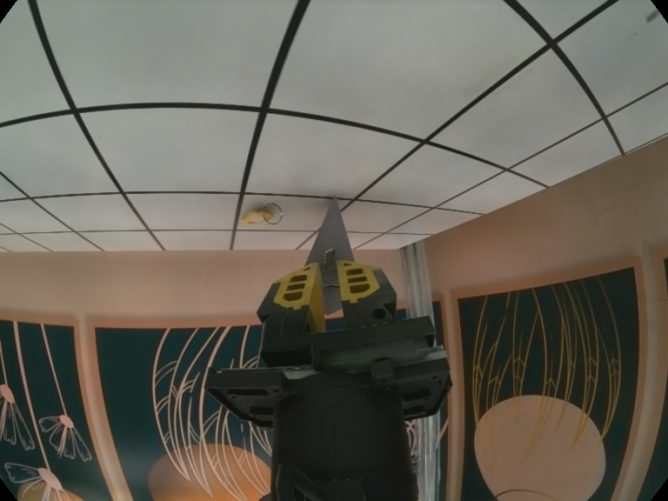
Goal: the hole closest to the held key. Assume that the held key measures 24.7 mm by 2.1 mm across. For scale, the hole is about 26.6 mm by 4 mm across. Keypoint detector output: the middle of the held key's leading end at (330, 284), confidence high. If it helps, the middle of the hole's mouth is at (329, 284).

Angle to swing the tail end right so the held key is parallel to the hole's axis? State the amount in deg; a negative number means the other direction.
1

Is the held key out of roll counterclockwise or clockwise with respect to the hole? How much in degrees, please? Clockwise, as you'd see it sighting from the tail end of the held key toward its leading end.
Counterclockwise, 14°

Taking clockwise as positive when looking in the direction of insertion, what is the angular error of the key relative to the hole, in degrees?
-14°

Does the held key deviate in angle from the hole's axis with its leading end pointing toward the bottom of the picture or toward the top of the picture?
Down

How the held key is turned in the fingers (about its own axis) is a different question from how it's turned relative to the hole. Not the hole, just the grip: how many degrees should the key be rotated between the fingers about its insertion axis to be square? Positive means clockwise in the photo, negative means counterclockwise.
5°

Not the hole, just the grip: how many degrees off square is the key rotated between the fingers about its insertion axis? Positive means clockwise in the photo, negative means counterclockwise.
-5°

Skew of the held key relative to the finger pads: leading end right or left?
Left

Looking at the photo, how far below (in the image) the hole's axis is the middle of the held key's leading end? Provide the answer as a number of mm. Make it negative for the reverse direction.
0.5

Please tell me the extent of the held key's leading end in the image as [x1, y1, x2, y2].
[316, 281, 343, 288]

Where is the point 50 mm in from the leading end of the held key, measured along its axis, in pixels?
(329, 251)

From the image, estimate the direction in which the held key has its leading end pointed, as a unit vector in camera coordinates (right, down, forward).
[-0.01, 0.51, 0.86]

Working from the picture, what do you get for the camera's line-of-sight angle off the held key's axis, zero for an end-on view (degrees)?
24°

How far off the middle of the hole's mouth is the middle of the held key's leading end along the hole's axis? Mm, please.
Hard to tell when looking along the axis: roughly 0 to 18 mm. A look from the side would settle it.

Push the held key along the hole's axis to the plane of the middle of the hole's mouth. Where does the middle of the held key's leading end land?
(329, 285)

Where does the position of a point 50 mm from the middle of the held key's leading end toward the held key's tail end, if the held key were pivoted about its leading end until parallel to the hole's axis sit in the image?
(331, 277)
